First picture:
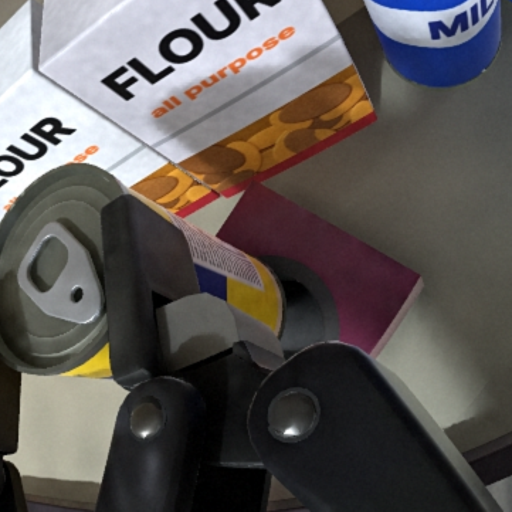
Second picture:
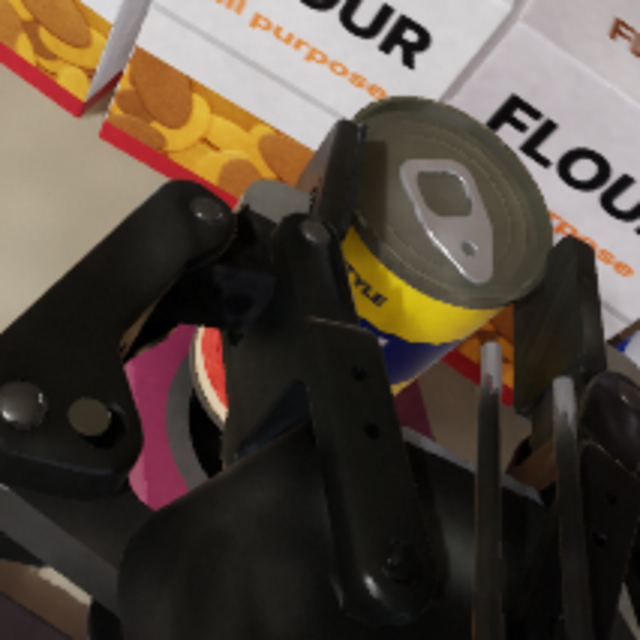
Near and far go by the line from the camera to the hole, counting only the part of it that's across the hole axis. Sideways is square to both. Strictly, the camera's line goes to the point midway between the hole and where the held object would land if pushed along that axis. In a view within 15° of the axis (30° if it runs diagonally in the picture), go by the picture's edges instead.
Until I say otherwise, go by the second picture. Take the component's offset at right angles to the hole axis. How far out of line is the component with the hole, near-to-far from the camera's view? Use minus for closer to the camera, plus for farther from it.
+8 mm

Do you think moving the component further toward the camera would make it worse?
No

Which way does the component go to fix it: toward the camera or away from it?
Toward the camera, 8 mm.

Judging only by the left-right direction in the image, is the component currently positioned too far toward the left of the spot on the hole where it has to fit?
Yes
